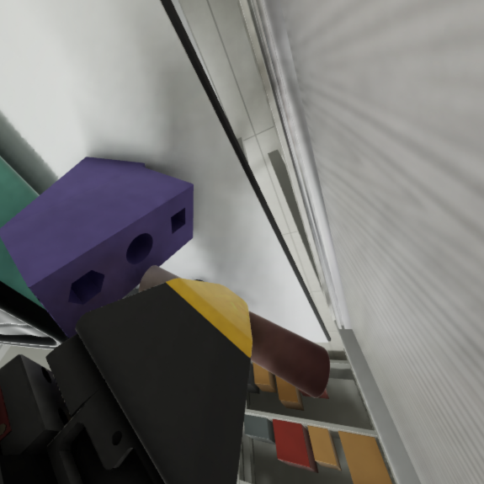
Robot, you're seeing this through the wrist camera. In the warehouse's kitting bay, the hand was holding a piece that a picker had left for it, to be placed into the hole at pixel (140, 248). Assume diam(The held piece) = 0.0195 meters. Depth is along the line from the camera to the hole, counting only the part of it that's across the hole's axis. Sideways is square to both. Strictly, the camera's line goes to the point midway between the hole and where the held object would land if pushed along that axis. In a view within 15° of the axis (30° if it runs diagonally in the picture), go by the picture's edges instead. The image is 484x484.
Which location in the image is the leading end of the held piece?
[147, 279]

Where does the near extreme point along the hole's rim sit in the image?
[131, 241]

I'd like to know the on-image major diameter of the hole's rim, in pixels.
35 px

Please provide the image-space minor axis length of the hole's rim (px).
21 px

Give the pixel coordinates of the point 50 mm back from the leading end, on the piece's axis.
[230, 324]

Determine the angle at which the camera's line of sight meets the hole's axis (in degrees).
53°

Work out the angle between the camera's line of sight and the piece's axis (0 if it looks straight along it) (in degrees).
68°

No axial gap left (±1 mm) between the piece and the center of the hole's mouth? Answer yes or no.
No

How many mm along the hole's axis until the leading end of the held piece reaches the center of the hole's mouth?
9 mm

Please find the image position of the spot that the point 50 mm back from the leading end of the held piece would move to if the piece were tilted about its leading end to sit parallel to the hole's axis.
[221, 340]

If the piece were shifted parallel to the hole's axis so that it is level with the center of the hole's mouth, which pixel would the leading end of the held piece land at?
[138, 272]

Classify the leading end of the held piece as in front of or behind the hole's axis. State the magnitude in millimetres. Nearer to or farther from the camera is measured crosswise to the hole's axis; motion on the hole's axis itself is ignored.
Behind, 13 mm

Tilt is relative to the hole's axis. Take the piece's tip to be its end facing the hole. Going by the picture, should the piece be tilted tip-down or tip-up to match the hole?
tip-up

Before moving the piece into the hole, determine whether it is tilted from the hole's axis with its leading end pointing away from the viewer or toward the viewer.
Toward

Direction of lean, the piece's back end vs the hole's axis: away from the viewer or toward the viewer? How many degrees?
Away, 9°
